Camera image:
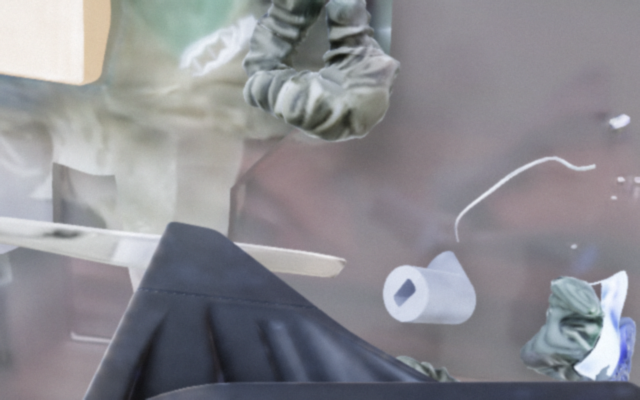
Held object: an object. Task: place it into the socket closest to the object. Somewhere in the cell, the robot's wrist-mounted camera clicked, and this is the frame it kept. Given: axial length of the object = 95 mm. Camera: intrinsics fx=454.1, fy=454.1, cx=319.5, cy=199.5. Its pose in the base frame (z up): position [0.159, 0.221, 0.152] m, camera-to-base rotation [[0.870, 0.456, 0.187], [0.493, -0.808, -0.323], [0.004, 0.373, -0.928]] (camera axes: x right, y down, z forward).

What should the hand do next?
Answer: Move the object 4.9 mm toward the bottom of the picture and 2.6 mm toward the viewer. Then push it straight in.
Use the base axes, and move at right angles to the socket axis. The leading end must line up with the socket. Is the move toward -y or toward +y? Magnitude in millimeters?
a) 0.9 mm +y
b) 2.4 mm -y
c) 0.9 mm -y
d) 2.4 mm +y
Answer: b
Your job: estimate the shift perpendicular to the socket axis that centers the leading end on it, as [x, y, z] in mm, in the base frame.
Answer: [2.6, -2.4, 4.3]
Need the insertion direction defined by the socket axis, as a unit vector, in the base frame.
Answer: [0.86, 0.00, -0.52]
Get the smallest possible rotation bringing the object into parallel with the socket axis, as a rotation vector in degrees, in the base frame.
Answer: [0, -1, -1]
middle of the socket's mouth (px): [404, 293]
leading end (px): [342, 268]
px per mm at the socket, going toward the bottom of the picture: 3.3
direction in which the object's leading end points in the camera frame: [0.74, 0.18, 0.65]
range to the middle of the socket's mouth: 14.3 cm
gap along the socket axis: 24.5 mm
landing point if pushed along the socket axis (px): [399, 276]
